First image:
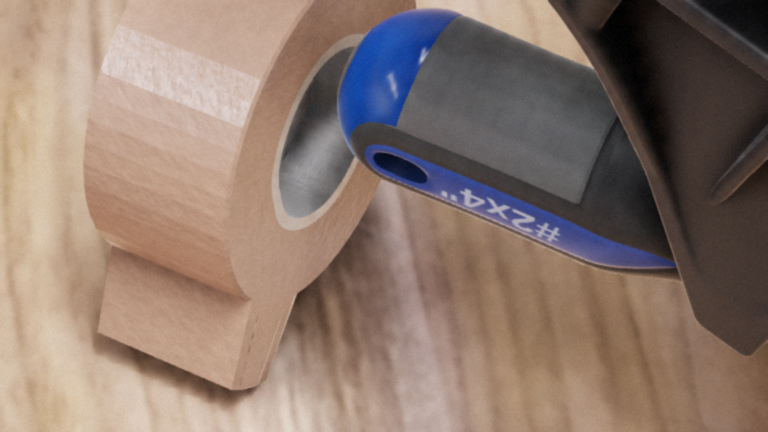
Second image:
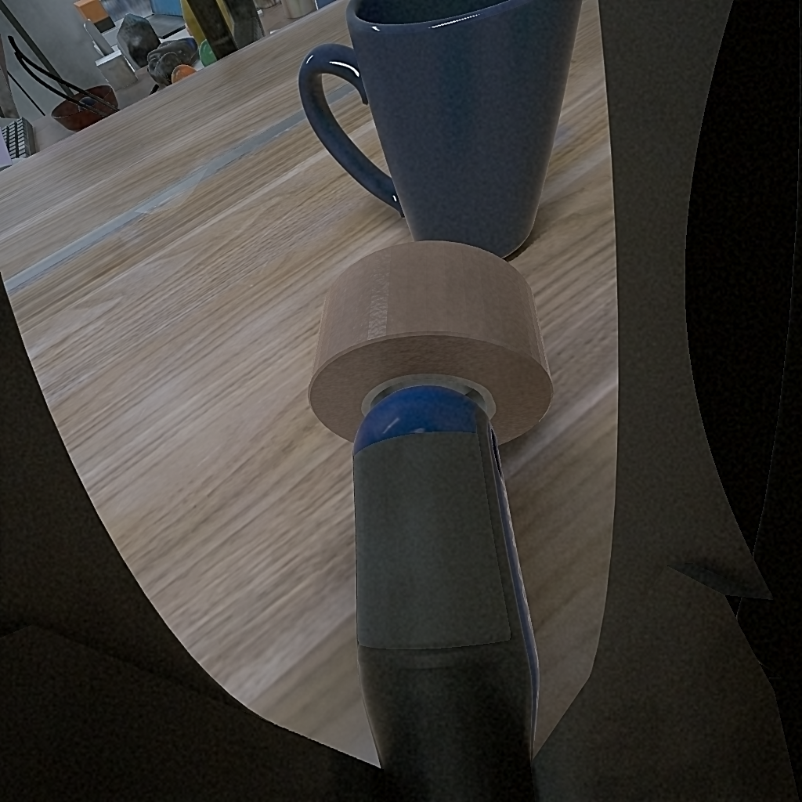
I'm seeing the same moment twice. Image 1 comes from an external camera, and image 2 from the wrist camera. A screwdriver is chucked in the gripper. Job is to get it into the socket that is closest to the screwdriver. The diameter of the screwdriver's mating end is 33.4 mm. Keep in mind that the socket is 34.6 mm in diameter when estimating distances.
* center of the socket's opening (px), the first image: [326, 132]
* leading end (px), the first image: [351, 67]
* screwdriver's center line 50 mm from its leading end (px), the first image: [596, 169]
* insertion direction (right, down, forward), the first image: [-0.86, -0.34, 0.37]
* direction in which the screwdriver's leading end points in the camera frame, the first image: [-0.89, -0.38, 0.23]
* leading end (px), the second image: [418, 395]
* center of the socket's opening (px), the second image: [428, 411]
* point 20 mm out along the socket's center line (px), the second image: [428, 475]
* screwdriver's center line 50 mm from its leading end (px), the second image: [442, 621]
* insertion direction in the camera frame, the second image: [0.03, -0.86, 0.51]
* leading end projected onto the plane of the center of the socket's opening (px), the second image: [419, 378]
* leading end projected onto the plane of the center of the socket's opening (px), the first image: [327, 58]

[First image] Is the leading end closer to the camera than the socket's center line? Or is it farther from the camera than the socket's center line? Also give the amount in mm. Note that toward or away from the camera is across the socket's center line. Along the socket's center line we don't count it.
closer, 12.5 mm

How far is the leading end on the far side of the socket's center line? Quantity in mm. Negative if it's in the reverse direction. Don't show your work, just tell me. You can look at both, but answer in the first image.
-12.5

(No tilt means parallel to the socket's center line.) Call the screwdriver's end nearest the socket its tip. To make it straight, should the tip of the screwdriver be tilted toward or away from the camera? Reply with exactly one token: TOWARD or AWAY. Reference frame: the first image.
AWAY

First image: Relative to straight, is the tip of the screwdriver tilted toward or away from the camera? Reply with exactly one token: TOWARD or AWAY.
TOWARD

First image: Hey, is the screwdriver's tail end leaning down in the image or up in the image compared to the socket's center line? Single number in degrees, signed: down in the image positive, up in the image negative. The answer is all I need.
1

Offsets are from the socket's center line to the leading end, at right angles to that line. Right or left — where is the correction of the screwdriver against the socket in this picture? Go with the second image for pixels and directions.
Right
